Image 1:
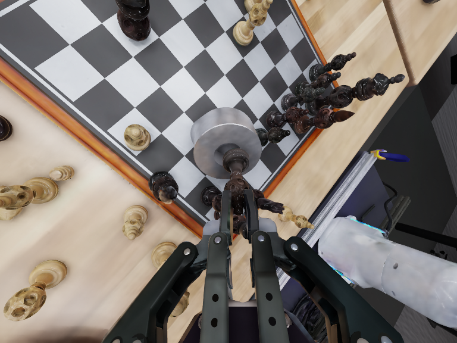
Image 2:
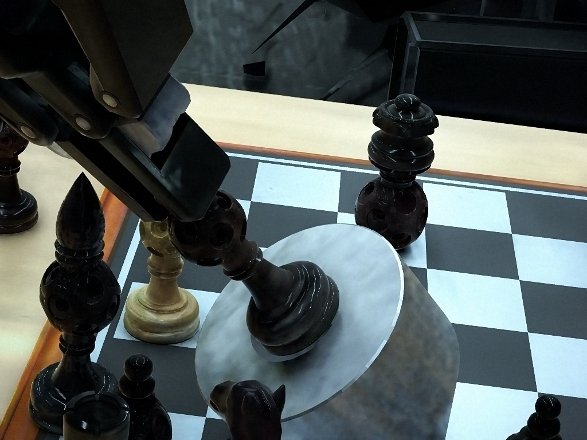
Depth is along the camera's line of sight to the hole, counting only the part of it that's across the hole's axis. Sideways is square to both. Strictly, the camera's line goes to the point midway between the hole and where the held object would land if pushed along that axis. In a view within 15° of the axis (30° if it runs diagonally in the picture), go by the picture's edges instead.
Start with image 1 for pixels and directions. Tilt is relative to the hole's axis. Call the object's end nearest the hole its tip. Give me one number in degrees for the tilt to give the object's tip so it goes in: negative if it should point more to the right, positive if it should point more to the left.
+6°
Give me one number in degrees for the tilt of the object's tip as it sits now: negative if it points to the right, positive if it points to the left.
-6°
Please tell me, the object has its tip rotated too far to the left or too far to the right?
Too far to the right.
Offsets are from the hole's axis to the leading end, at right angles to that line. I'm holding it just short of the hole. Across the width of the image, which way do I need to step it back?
To the left.
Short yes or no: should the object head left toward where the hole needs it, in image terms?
Yes
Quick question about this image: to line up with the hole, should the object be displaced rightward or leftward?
It should be displaced leftward.
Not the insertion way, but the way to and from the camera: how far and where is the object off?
2.7 mm too far from the camera
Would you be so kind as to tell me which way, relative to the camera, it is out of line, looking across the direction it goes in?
Away from the camera
